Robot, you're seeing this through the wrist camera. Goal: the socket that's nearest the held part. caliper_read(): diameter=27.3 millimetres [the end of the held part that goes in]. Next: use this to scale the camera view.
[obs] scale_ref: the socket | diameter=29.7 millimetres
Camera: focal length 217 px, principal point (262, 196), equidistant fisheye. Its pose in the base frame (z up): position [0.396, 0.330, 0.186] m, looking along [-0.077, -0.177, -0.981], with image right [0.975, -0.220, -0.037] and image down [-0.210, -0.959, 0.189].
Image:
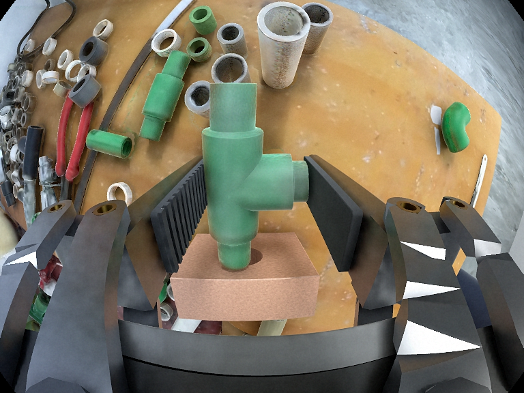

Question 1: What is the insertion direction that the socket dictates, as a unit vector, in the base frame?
[-0.22, -0.98, 0.00]
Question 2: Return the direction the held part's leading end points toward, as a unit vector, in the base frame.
[-0.26, -0.91, -0.33]
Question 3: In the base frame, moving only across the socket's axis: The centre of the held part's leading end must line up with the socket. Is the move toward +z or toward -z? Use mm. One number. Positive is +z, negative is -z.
-15.4
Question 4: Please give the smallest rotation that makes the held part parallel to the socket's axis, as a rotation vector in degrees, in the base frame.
[-19, 4, 3]
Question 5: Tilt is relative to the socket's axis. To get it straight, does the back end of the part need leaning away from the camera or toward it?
Away from the camera
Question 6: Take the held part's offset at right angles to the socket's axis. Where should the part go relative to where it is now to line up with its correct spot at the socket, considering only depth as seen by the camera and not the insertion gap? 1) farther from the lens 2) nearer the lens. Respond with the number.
1
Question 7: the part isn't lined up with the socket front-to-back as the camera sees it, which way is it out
forward, toward the camera
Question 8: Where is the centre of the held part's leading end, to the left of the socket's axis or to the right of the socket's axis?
left
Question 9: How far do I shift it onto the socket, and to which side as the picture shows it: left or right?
4.6 mm to the right
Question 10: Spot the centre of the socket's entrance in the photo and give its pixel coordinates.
(241, 255)
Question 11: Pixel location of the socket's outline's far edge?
(240, 247)
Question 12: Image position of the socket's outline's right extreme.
(262, 254)
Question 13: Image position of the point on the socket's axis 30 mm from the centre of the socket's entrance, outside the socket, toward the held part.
(240, 214)
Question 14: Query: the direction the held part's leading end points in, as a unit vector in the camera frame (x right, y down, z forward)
[-0.04, 0.86, 0.50]
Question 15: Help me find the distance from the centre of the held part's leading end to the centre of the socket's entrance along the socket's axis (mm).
5.6
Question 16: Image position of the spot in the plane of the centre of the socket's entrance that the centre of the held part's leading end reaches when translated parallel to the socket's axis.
(235, 266)
